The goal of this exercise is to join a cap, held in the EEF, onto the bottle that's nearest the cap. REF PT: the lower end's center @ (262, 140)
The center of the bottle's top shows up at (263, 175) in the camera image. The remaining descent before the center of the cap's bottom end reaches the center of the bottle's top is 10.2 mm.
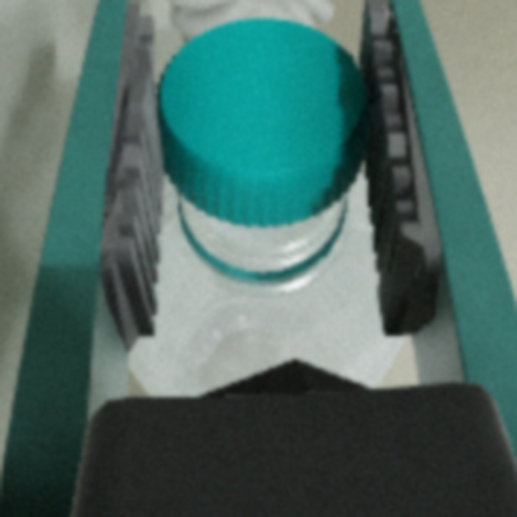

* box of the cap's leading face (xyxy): [159, 64, 366, 228]
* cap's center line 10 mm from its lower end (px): (262, 98)
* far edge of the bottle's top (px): (265, 98)
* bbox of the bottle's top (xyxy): [177, 98, 348, 257]
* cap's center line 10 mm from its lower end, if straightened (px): (263, 112)
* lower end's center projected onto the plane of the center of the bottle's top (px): (262, 164)
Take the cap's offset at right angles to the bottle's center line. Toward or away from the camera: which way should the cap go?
Toward the camera
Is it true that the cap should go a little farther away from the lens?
No
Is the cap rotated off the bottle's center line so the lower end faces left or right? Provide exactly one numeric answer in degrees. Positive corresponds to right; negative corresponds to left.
+1.3
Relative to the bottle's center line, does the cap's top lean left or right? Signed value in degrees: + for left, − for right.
+1.3
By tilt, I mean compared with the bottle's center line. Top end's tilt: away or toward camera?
away
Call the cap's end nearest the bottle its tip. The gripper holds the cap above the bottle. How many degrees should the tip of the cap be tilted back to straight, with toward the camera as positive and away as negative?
-14.0°
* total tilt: 14.1°
